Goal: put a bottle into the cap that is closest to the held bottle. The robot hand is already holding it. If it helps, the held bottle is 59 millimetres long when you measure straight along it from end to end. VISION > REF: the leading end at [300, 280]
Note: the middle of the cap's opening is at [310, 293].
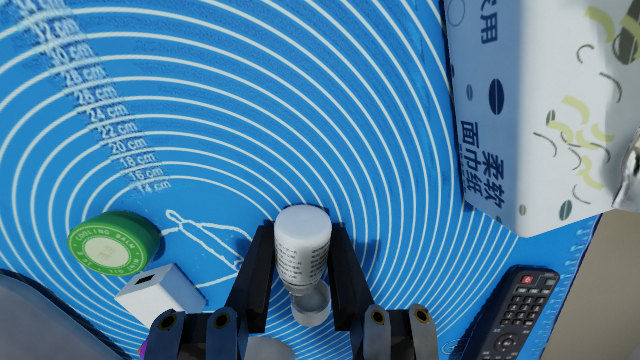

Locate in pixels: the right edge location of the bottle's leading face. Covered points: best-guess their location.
[316, 279]
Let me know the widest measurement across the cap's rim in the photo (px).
36
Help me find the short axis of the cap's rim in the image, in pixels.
32
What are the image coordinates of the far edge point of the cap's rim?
[309, 278]
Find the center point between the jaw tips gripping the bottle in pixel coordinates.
[302, 238]
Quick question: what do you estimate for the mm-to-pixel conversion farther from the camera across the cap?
1.2
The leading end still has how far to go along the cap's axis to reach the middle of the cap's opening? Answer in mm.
13.1 mm
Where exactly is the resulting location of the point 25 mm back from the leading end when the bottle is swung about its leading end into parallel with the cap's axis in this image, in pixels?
[297, 255]
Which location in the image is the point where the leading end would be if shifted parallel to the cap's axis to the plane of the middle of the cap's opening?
[301, 292]
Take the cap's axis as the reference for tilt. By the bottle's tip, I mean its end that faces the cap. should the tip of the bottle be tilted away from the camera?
no
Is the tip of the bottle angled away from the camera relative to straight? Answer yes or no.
yes
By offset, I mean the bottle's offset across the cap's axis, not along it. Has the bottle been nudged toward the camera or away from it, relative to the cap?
Away from it
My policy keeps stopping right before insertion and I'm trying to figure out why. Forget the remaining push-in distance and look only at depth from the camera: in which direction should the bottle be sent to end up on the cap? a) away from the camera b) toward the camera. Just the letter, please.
b
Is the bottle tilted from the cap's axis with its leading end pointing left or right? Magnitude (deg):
5° left
